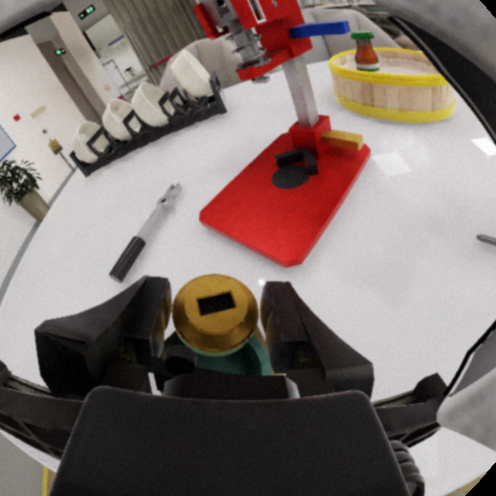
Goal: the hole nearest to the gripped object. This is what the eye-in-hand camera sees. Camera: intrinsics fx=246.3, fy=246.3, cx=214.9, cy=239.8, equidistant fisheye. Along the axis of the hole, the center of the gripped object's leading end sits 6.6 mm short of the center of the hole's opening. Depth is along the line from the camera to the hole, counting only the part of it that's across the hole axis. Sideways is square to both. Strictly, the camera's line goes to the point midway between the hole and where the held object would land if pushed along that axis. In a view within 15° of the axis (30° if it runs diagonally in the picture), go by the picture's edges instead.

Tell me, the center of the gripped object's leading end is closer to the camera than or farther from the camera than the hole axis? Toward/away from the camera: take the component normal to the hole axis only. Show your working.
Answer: Leading end at [214, 317], hole at [218, 369]
Gap along the axis ≈ 6.6 mm
Pushed straight in, it lands at [213, 322]
Its miss has a component of 41.5 px farther from the camera
Scale that way ≈ 1.74 px/mm
Offset = 41.5 / 1.74 = 23.9 mm
Answer: farther

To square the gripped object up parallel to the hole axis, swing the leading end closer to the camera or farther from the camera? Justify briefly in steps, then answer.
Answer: If it were straight, the gripped object would be seen about 28° from end-on
It's seen about 23° from end-on
Its tail end leans 28 - 23 = 5° closer to the camera, so its leading end points farther from the camera
Answer: closer

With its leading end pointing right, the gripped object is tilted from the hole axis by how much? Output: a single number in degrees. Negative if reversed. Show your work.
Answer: Leading end at [214, 317]
10 mm back along its center line: [215, 309]
If it were straight, that would be at [217, 308]
The difference has a component of 1.5 px left
At about 2.04 px/mm, that's 1.5 / 2.04 = 0.7 mm
Its tail end leans asin(0.7 / 10) = 4° that way, so its leading end points right
Answer: 4

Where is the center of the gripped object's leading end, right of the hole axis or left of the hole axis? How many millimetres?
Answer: left, 12.6 mm

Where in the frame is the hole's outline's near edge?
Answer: [201, 409]

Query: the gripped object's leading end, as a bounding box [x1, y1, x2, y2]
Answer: [173, 282, 255, 356]

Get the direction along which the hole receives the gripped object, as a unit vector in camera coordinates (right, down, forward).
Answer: [-0.15, 0.70, 0.70]

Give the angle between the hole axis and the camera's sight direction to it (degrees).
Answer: 17°

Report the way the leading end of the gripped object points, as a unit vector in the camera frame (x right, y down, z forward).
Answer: [-0.04, 0.65, 0.76]
